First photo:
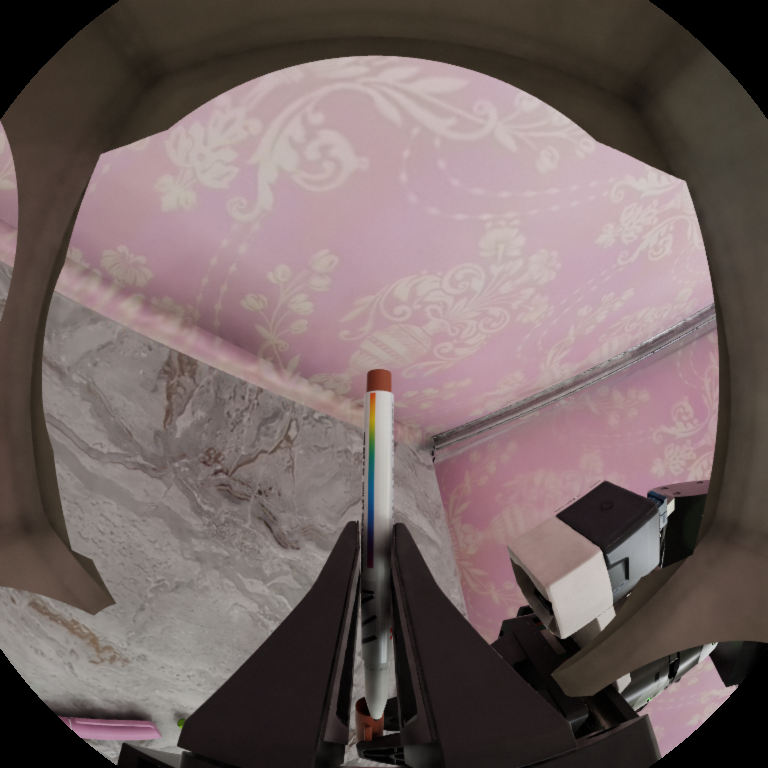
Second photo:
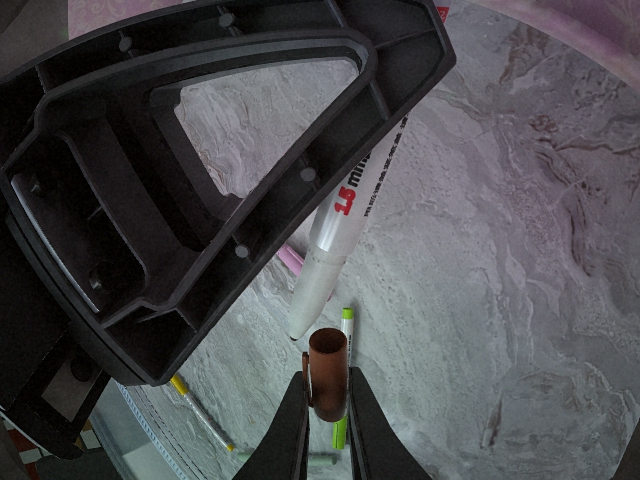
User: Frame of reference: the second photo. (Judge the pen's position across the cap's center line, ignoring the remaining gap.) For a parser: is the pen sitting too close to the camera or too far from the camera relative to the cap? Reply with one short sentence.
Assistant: It is too close to the camera.

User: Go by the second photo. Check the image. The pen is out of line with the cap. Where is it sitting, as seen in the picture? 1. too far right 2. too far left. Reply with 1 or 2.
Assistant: 2

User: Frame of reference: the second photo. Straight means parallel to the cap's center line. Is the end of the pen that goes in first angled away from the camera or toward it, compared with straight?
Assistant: away

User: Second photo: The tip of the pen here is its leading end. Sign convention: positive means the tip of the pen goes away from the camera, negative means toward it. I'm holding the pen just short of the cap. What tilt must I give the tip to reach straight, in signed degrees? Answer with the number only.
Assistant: -2

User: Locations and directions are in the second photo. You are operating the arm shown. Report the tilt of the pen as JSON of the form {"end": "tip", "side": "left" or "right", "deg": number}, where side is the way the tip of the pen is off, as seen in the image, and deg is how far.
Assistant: {"end": "tip", "side": "left", "deg": 20}

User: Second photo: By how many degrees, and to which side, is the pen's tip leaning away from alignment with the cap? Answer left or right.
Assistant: 20 degrees, left
